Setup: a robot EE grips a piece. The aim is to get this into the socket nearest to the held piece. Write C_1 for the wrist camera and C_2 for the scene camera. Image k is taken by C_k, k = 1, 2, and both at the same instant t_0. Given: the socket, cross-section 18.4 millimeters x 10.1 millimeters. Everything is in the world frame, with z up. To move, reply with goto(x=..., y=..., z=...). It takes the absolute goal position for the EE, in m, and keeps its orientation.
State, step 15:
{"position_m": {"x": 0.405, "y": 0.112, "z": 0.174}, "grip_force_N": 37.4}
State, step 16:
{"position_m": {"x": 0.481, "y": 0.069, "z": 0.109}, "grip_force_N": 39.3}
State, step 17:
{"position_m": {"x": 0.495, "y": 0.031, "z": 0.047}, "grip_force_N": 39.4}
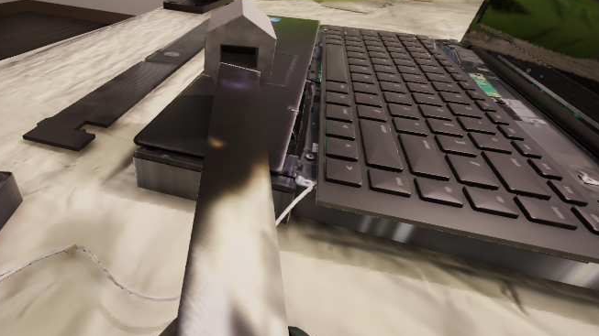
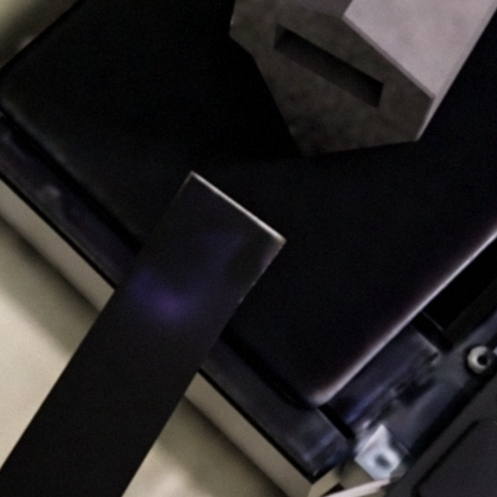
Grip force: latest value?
39.4 N
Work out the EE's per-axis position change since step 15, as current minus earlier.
{"x": 0.090, "y": -0.081, "z": -0.127}
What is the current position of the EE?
{"x": 0.495, "y": 0.031, "z": 0.047}
